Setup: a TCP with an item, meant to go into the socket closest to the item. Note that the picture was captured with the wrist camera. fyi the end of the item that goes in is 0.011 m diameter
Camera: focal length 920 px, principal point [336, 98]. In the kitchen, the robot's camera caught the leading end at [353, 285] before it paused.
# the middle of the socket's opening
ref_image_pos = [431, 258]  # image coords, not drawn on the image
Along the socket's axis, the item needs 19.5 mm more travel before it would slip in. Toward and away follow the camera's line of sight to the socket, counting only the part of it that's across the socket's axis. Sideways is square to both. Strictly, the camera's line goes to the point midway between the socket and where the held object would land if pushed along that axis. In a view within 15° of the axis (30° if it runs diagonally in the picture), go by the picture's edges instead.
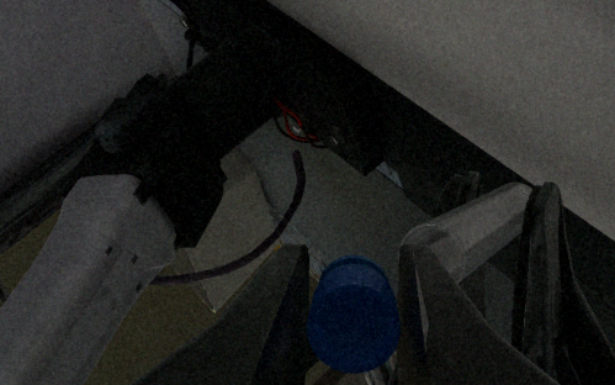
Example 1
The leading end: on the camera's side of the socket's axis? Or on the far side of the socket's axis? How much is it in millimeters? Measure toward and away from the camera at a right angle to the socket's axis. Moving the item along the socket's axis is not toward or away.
far side, 6 mm
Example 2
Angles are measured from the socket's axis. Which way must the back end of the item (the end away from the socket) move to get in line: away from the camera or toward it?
Away from the camera
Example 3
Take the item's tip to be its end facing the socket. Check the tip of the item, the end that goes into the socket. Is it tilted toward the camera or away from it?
Away from it
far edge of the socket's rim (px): [405, 274]
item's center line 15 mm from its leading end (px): [353, 324]
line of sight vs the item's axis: 20.9°
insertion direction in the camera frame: [0.38, -0.02, 0.92]
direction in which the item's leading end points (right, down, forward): [0.02, -0.16, 0.99]
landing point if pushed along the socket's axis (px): [394, 262]
